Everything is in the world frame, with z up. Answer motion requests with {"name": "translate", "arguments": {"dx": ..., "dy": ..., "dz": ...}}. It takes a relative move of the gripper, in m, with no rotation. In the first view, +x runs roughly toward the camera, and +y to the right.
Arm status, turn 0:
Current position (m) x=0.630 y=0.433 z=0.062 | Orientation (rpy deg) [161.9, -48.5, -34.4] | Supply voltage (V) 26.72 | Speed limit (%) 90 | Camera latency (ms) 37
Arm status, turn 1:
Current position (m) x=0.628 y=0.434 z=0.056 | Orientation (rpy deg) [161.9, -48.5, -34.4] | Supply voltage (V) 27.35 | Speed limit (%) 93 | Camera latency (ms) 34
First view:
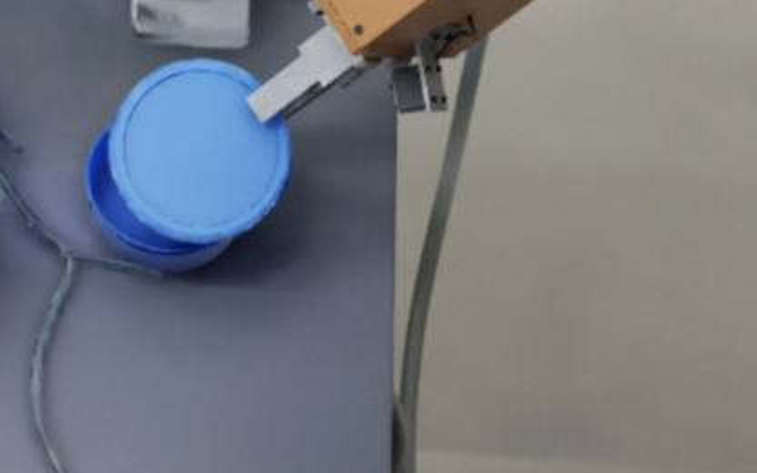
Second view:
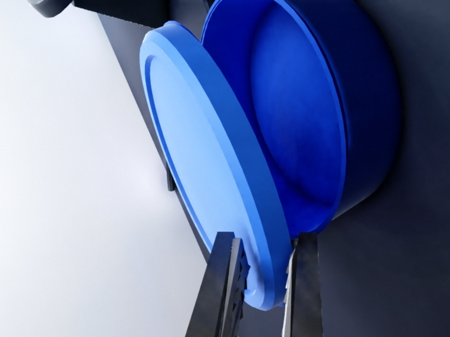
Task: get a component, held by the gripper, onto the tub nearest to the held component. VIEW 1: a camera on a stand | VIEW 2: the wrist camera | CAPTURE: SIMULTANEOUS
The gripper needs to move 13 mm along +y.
{"name": "translate", "arguments": {"dx": 0.000, "dy": 0.013, "dz": 0.000}}
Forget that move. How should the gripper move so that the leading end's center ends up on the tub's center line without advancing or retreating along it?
{"name": "translate", "arguments": {"dx": 0.003, "dy": -0.014, "dz": 0.000}}
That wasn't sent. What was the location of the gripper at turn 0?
x=0.630 y=0.433 z=0.062
